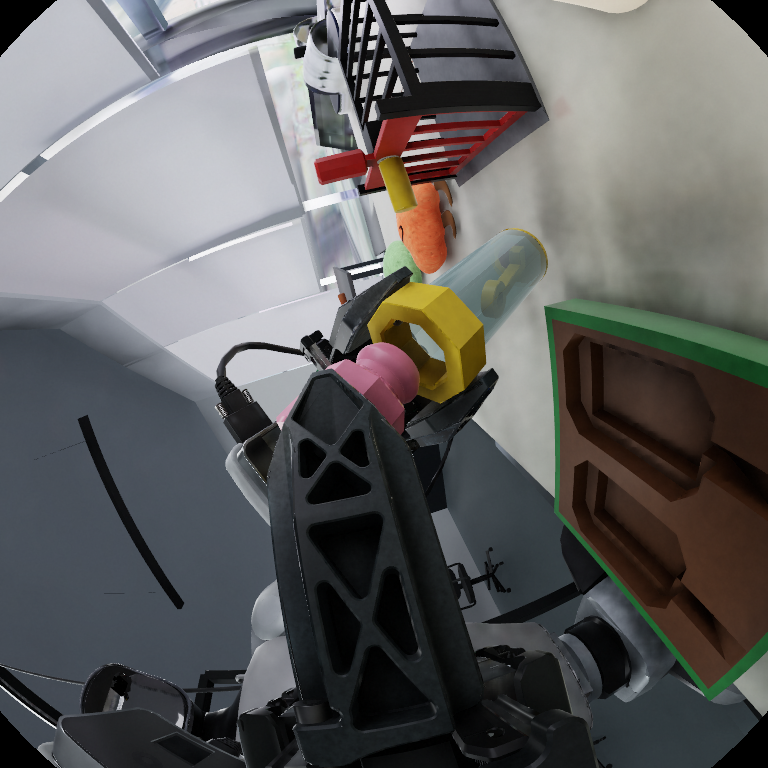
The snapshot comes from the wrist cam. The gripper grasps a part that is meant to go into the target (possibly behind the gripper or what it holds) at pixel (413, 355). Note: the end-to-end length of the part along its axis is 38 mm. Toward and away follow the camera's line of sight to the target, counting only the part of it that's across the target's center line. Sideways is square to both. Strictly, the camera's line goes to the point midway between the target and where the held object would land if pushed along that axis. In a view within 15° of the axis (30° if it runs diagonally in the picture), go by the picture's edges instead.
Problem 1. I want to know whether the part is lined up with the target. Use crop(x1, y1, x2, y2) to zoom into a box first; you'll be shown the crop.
crop(350, 270, 500, 420)
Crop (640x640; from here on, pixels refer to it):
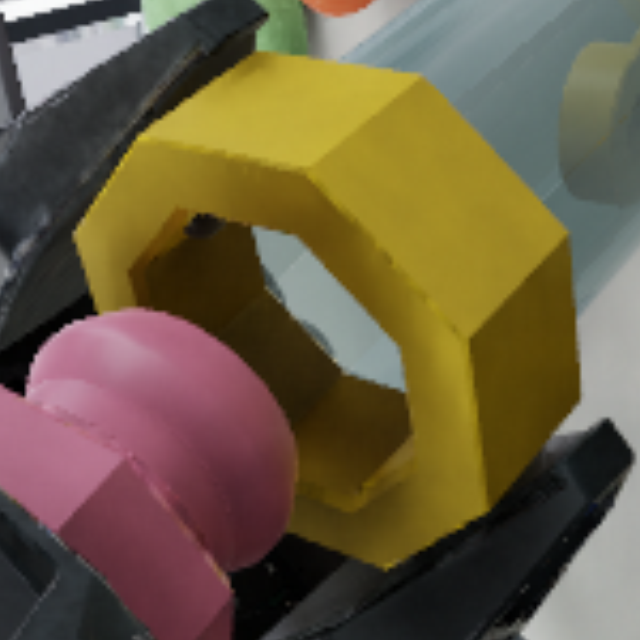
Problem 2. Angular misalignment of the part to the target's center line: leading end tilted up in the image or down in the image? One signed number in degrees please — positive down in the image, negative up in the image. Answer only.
-4.5
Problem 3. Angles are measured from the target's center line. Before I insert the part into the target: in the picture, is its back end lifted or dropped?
Dropped
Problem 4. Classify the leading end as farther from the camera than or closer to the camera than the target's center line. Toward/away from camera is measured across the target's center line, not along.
farther
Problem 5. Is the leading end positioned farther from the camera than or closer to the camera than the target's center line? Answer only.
farther
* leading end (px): [192, 409]
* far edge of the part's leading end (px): [143, 456]
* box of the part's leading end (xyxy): [84, 300, 307, 511]
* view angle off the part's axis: 57.6 degrees
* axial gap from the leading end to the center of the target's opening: 0.0038 m
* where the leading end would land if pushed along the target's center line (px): [224, 380]
